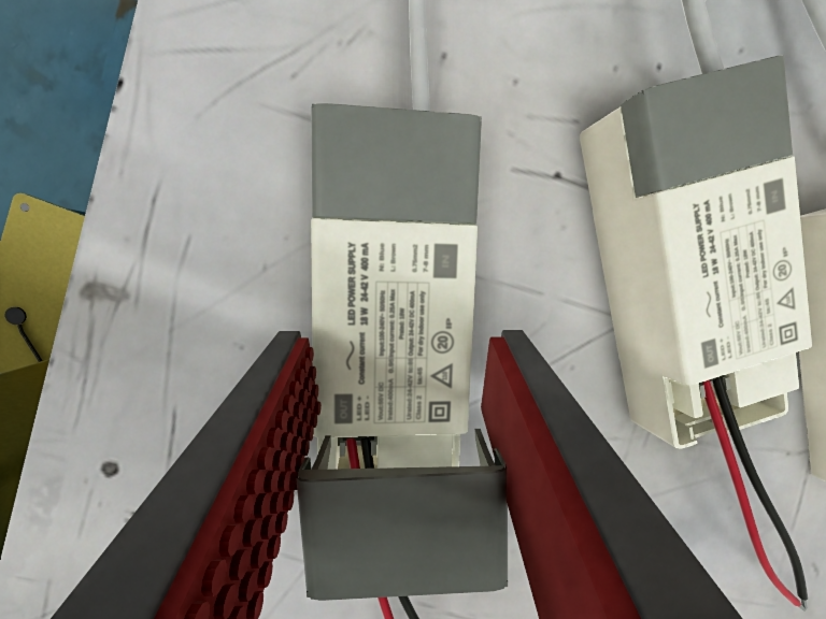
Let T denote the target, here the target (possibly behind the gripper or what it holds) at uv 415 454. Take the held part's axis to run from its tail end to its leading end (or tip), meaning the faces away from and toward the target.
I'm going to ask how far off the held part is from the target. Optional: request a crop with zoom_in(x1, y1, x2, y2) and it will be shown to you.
zoom_in(270, 340, 530, 600)
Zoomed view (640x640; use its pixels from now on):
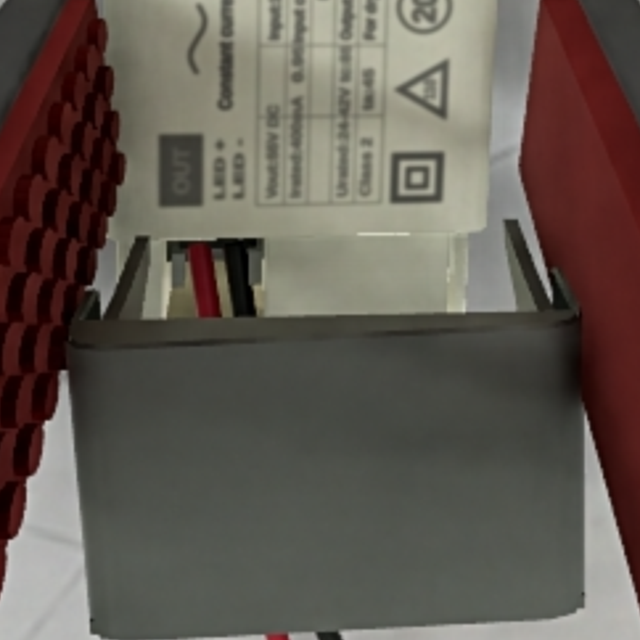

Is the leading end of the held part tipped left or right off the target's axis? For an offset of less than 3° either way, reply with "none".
right

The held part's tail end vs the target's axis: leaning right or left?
left

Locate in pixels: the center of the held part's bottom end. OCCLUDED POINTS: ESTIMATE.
(332, 335)

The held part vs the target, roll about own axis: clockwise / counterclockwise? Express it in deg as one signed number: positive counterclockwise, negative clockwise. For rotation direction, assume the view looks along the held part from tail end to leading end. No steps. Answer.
3

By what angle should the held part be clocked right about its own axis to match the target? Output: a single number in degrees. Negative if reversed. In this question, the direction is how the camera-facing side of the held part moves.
3

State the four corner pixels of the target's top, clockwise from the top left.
(264, 229), (452, 222), (448, 334), (264, 343)

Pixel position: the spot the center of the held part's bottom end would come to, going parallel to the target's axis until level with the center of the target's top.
(324, 279)

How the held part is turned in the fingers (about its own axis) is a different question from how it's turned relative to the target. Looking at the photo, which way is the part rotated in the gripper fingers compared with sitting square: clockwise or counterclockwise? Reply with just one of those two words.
counterclockwise

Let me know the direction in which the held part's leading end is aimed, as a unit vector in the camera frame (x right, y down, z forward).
[-0.02, -0.13, 0.99]

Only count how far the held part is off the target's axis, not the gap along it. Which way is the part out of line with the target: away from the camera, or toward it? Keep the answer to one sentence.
It is out of line toward the camera.

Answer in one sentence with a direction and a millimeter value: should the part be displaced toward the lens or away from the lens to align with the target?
It should be displaced 1 mm away from the lens.

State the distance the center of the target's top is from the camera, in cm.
10.0 cm

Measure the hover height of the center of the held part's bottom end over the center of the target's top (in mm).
10 mm

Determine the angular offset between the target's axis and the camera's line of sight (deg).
30°

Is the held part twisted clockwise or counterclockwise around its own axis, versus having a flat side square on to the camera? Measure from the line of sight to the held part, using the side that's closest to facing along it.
counterclockwise

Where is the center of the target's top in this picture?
(358, 283)
